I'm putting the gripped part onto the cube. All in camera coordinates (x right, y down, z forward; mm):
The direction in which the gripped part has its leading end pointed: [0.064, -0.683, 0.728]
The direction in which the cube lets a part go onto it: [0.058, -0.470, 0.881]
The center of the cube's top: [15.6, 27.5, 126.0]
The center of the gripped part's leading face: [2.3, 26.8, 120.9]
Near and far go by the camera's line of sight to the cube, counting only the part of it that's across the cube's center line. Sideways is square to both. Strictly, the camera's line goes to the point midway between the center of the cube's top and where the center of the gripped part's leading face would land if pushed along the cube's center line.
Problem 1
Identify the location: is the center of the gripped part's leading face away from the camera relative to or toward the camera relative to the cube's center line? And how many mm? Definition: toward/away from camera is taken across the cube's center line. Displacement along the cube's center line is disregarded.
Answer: Toward, 4 mm
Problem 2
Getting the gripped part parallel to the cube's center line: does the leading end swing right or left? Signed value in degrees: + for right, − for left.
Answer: -1
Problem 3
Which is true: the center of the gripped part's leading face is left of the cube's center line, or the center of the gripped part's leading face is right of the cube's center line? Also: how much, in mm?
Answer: Left, 13 mm
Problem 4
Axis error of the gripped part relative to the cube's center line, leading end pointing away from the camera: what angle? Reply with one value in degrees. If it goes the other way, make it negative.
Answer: -15
